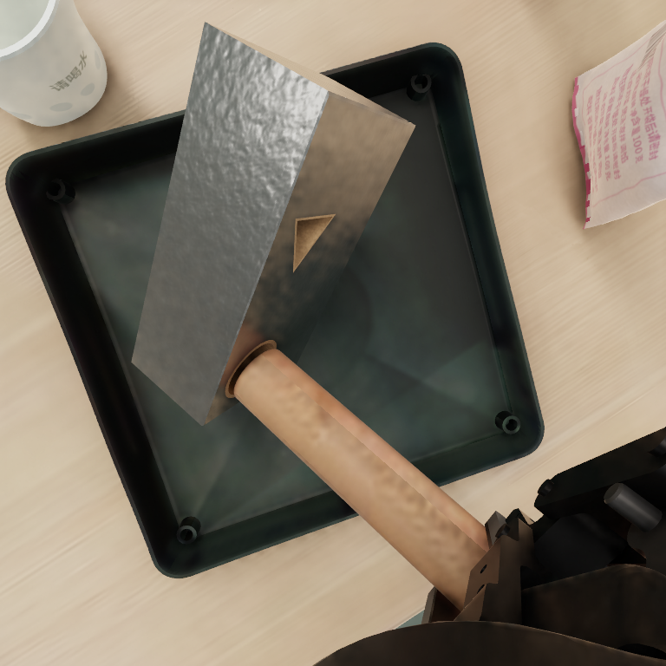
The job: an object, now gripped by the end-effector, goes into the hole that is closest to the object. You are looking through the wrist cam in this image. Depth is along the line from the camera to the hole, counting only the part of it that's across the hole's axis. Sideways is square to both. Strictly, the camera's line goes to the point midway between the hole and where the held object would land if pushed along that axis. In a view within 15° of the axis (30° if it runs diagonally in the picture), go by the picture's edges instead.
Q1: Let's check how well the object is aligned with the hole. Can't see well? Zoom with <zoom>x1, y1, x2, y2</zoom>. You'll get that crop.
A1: <zoom>130, 280, 440, 590</zoom>
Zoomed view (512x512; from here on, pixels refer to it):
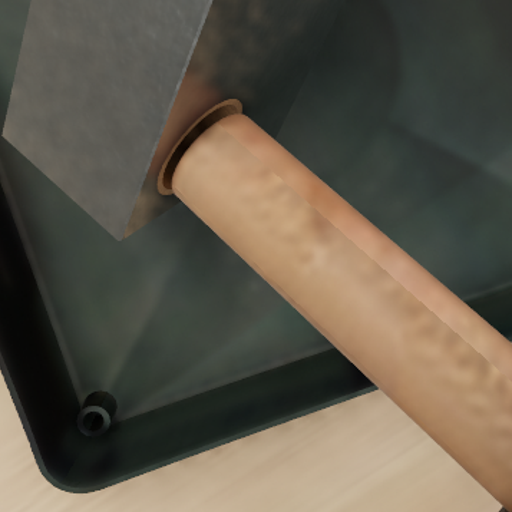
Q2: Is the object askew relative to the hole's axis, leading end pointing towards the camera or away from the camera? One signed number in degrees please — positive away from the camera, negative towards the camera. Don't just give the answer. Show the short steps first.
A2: If it were straight, the object would be seen about 71° from end-on
It's seen about 68° from end-on
Its tail end leans 71 - 68 = 3° towards the camera, so its leading end points away from the camera
So: 3
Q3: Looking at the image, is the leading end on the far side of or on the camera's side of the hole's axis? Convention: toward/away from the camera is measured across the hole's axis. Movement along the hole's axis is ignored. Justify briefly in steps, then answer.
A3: Leading end at x=209, y=152, hole at x=201, y=147
Gap along the axis ≈ 3.5 mm
Pushed straight in, it lands at x=200, y=145
Its miss has a component of 2.5 px towards the camera
Scale that way ≈ 1.24 px/mm
Offset = 2.5 / 1.24 = 2.0 mm
So: camera's side
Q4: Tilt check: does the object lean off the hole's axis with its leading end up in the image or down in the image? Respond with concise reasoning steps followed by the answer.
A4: Leading end at x=209, y=152
50 mm back along its center line: x=347, y=277
If it were straight, that would be at x=353, y=270
The difference has a component of 8.5 px down in the image
At about 4.03 px/mm, that's 8.5 / 4.03 = 2.1 mm
Its tail end leans asin(2.1 / 50) = 2° that way, so its leading end points up in the image
So: up
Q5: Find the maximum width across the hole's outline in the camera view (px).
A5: 107
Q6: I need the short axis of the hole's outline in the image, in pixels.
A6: 36
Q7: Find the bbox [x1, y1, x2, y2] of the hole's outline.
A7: [162, 104, 237, 189]
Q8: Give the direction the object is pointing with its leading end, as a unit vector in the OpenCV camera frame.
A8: [-0.75, -0.59, 0.30]
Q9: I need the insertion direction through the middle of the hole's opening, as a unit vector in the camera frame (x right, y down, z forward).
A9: [-0.78, -0.58, 0.24]
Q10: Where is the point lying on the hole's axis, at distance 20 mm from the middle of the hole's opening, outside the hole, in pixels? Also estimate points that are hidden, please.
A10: x=255, y=191
